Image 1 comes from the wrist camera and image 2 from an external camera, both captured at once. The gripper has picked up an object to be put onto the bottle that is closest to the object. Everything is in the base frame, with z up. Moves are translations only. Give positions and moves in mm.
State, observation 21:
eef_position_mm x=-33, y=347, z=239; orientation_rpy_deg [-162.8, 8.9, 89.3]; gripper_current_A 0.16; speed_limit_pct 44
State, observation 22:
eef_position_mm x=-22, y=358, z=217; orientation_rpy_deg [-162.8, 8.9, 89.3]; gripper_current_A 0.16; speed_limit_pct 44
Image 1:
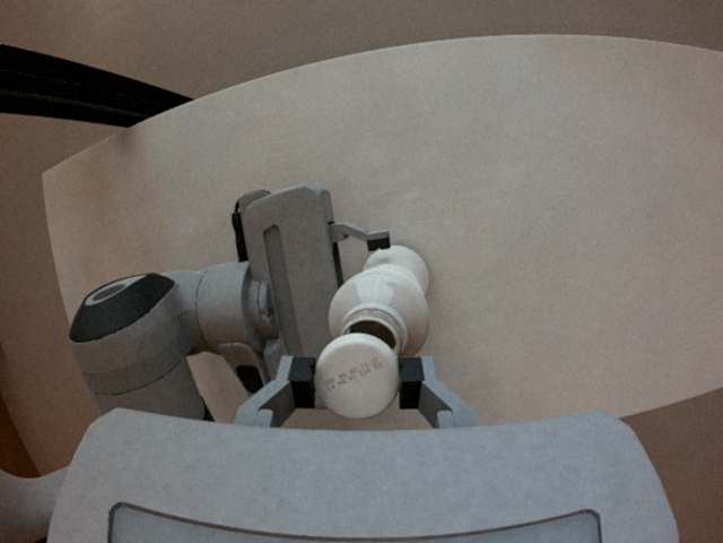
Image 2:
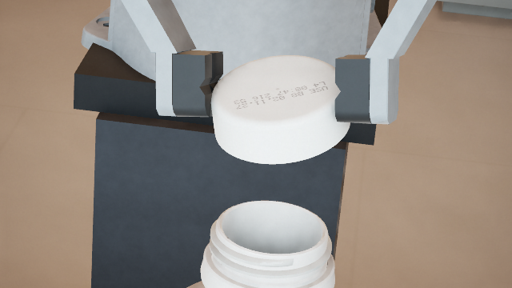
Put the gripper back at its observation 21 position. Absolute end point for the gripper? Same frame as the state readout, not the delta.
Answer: x=-33, y=347, z=239
